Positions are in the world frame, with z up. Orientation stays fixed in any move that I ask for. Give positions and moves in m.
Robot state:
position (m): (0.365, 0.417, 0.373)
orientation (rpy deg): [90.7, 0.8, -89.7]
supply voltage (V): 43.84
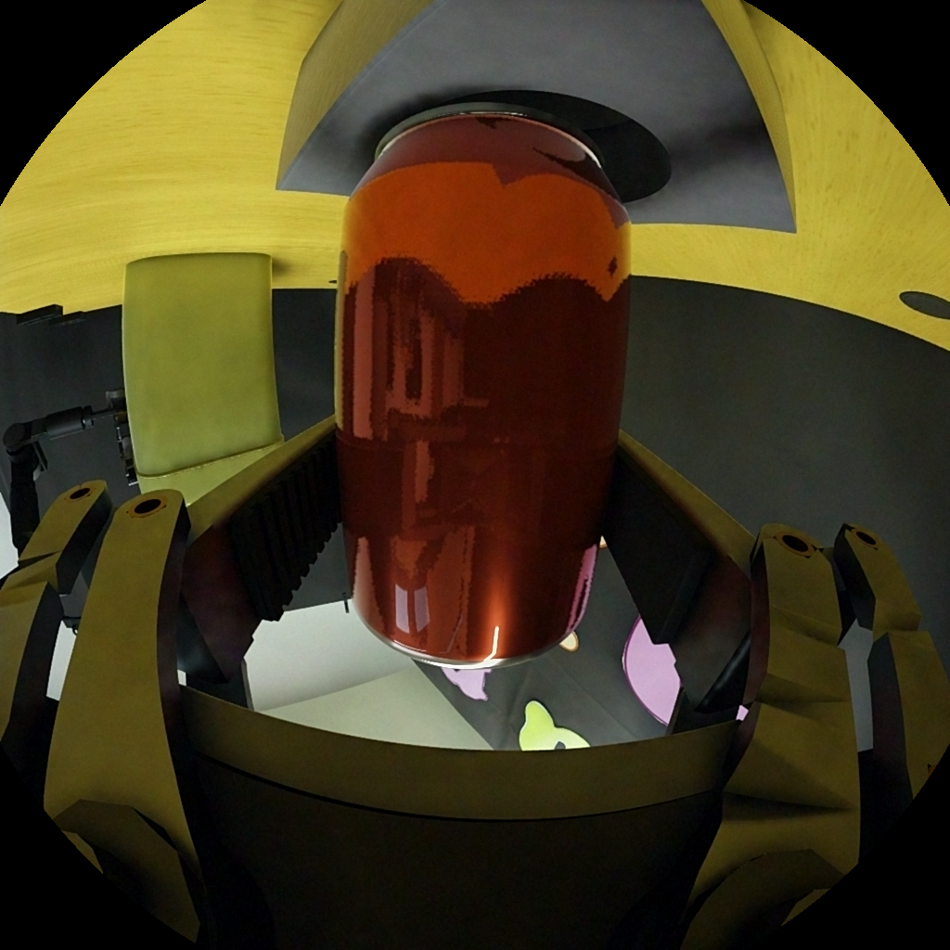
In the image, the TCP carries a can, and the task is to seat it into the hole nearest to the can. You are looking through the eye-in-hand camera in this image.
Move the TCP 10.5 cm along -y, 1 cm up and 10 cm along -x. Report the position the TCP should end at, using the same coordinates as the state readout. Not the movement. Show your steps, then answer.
Now at (0.365, 0.417, 0.373)
Move by (-0.100, -0.105, 0.010)
x: 0.365 - 0.100 = 0.265
y: 0.417 - 0.105 = 0.312
z: 0.373 + 0.010 = 0.383
Final answer: (0.265, 0.312, 0.383)
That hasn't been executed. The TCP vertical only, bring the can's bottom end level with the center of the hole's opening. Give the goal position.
(0.365, 0.417, 0.370)
